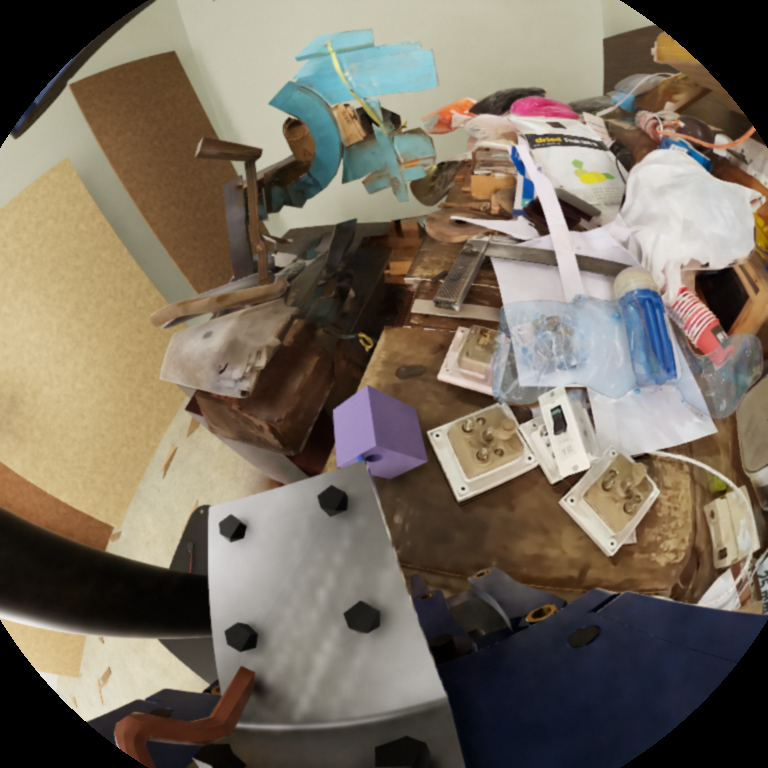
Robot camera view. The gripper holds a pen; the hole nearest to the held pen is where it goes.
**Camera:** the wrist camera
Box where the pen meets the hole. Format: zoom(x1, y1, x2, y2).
zoom(300, 400, 400, 500)
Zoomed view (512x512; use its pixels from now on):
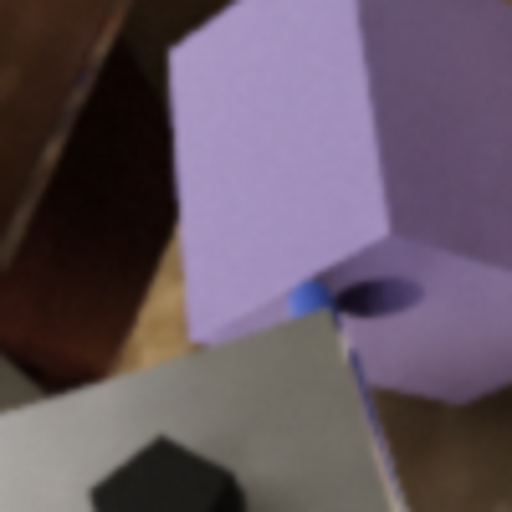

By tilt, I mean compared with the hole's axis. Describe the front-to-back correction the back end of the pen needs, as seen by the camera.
Leaning away from the camera

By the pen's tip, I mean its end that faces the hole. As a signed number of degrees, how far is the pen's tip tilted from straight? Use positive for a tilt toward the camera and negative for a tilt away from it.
-12°

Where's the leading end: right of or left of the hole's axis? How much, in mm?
left, 9.2 mm

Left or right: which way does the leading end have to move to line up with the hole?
right

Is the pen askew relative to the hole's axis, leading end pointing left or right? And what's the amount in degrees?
left, 7°

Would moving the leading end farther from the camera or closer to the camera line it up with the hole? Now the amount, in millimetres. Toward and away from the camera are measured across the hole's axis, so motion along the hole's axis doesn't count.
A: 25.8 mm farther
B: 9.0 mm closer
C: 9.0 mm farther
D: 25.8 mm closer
C

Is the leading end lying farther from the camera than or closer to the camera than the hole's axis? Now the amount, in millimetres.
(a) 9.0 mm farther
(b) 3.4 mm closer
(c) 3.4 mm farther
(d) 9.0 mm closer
d

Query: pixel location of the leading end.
[307, 291]

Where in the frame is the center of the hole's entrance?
[378, 298]

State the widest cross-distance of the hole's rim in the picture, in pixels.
93 px

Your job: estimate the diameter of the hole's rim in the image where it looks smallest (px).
37 px

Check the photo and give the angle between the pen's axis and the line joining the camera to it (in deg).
54°

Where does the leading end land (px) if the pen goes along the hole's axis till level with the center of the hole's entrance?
[306, 279]
